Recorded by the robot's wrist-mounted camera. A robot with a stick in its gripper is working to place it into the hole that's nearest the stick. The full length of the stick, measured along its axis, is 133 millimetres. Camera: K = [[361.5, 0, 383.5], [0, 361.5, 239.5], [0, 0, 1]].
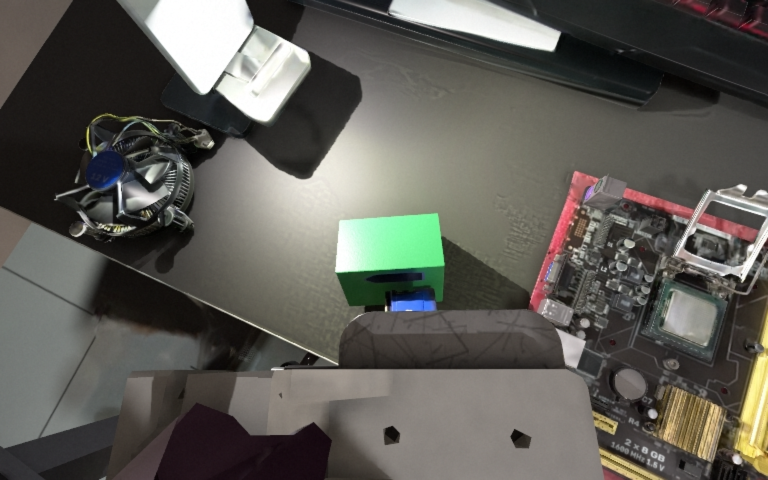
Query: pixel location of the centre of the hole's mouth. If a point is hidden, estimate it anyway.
x=393, y=277

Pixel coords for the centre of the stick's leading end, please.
x=409, y=290

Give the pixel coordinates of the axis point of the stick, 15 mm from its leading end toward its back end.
x=410, y=307

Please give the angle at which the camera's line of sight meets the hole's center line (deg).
59°

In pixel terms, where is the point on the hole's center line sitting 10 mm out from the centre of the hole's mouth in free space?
x=394, y=291

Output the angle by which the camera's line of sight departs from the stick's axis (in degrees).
47°

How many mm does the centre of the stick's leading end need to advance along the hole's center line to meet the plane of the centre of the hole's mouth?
3 mm

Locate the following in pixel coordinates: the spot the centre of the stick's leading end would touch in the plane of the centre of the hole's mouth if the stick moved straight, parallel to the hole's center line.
x=409, y=286

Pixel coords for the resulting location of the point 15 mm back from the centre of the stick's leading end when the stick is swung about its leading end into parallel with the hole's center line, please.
x=410, y=311

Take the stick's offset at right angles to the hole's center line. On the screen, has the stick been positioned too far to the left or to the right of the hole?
It has been positioned too far to the right.

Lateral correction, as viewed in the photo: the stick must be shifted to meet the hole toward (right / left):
Left

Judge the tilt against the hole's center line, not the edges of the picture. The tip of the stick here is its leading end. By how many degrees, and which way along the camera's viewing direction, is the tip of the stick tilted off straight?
14° away from the camera

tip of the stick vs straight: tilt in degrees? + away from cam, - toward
+14°

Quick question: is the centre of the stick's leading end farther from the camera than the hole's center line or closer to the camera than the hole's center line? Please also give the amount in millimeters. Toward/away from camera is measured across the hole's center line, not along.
farther, 13 mm

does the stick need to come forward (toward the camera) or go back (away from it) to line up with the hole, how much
forward, 13 mm
